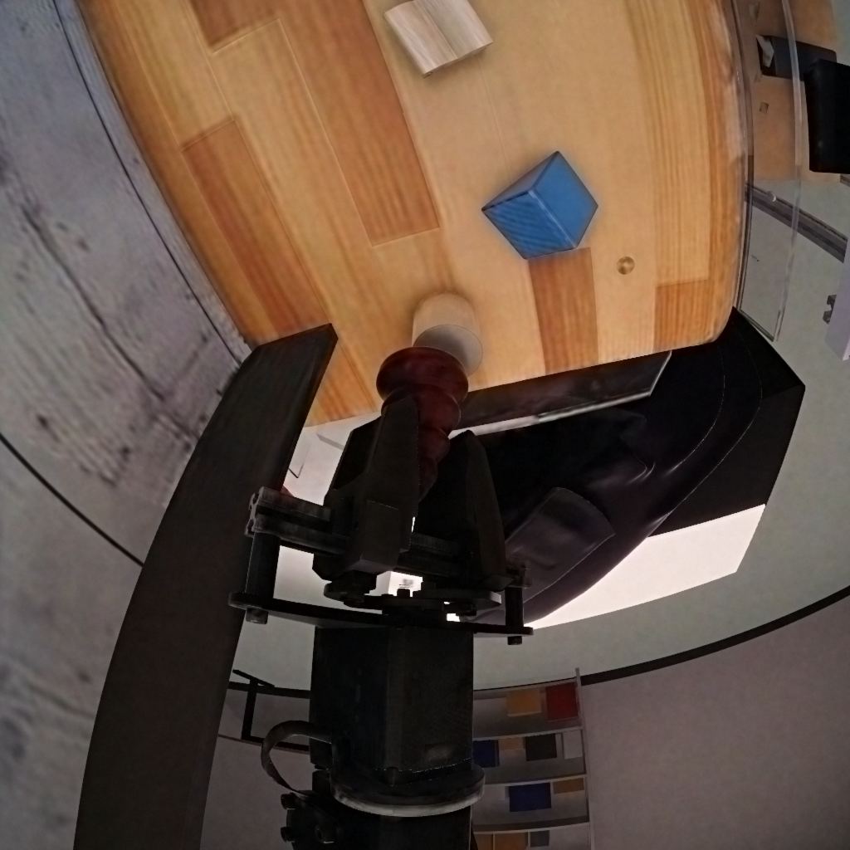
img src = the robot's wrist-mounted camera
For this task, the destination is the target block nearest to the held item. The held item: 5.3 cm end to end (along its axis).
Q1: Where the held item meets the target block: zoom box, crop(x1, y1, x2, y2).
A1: crop(290, 290, 500, 500)
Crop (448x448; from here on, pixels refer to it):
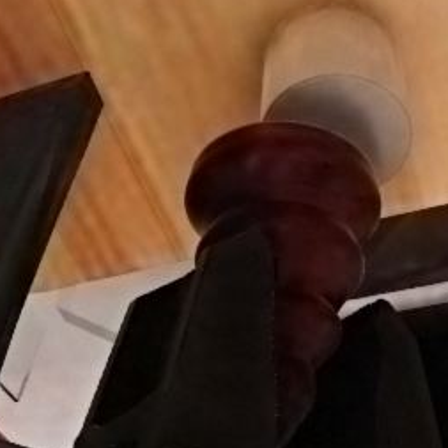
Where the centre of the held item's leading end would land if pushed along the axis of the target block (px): [285, 137]
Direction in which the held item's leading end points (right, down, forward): [0.04, -0.86, 0.51]
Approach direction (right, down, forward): [0.01, -0.70, 0.72]
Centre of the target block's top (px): [336, 140]
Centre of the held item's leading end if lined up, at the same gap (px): [338, 174]

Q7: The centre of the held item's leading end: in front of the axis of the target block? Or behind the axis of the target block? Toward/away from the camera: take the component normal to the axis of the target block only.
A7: In front
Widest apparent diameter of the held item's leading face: 172 px
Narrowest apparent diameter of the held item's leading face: 107 px
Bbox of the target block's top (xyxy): [259, 74, 413, 200]

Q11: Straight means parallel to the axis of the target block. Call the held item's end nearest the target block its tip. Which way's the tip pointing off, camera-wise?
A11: Toward the camera.

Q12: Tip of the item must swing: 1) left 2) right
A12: 1

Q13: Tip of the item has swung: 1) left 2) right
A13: 2
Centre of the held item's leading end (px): [284, 171]
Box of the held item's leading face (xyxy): [199, 113, 370, 220]
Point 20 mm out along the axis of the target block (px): [339, 208]
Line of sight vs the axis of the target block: 35°
